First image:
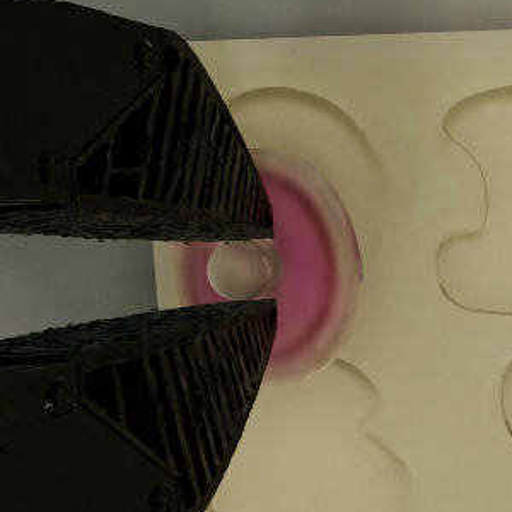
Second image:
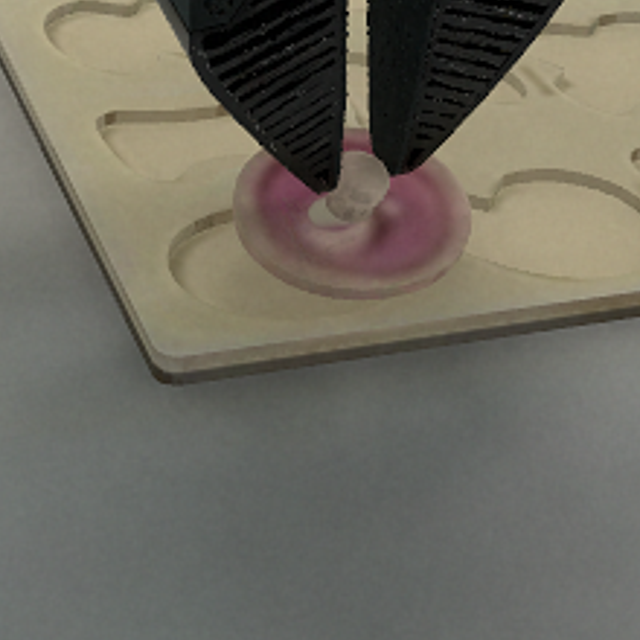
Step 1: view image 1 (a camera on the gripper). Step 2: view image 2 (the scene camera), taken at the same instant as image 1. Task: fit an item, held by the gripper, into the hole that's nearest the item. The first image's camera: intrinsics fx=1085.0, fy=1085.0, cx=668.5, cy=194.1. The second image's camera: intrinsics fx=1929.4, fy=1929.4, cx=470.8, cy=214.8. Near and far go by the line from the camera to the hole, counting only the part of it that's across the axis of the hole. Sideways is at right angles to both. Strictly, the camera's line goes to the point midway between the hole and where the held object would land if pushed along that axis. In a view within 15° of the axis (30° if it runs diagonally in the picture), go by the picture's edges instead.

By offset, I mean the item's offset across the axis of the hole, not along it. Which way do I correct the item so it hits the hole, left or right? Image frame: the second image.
left
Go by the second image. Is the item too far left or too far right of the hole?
right
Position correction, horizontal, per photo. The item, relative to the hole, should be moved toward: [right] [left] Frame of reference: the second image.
Left
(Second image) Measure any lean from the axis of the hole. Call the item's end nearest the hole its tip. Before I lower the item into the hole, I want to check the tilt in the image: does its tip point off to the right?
No
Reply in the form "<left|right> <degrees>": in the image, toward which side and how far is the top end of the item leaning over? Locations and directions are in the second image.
right 8
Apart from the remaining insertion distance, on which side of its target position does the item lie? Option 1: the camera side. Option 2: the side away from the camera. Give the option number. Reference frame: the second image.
2
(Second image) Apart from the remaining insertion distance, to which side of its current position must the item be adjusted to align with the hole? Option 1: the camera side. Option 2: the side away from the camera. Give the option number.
1
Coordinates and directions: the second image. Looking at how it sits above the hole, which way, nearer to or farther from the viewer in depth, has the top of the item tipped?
Toward the viewer
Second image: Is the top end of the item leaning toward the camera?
Yes
